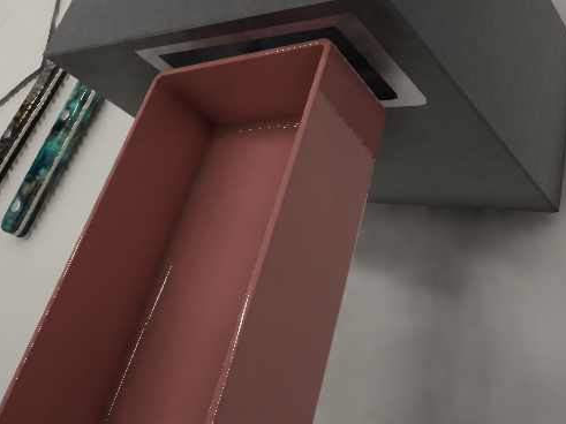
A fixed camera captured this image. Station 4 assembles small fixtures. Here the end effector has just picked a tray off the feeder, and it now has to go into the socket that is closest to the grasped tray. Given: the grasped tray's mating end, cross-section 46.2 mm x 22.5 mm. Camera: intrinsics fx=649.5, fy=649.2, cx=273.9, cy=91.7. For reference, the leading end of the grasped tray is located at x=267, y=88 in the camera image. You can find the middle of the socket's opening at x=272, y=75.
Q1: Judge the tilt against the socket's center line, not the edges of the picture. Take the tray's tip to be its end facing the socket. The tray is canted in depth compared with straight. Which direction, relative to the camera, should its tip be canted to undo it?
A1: Toward the camera

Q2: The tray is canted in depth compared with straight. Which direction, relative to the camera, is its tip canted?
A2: Away from the camera

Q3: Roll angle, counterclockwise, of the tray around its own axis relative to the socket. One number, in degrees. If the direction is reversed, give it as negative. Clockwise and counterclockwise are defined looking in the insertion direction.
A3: -0.7

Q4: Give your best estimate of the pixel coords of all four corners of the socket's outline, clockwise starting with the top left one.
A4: x=157, y=55, x=335, y=25, x=402, y=99, x=228, y=111

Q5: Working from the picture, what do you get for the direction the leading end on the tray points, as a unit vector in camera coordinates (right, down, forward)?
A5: [0.29, -0.81, 0.51]

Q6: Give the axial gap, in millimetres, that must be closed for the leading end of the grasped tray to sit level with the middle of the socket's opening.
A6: 2.8 mm
